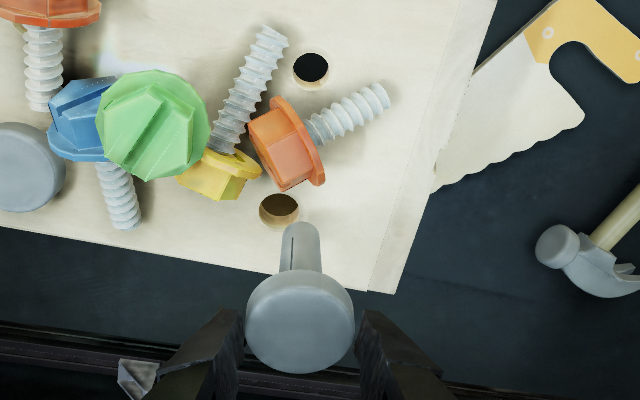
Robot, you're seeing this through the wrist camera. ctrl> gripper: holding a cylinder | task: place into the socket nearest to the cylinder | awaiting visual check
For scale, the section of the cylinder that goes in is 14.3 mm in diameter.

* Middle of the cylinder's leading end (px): (300, 237)
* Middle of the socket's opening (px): (279, 211)
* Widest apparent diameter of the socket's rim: 41 px
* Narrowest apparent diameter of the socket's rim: 36 px
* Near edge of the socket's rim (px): (279, 193)
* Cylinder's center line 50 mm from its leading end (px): (300, 323)
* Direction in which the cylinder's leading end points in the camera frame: [-0.02, -0.46, 0.89]
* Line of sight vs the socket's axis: 27°
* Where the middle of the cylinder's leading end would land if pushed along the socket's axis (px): (300, 219)
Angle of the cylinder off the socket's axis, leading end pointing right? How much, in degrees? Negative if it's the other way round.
0
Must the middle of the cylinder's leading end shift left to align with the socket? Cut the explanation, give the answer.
Yes
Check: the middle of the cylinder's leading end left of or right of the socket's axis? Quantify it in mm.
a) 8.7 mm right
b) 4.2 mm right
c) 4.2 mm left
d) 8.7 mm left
a
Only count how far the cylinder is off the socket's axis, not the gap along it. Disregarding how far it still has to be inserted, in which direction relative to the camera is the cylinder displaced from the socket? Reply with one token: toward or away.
away
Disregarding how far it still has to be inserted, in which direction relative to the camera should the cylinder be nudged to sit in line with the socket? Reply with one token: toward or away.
toward
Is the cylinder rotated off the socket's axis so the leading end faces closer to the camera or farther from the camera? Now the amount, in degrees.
Closer, 1°
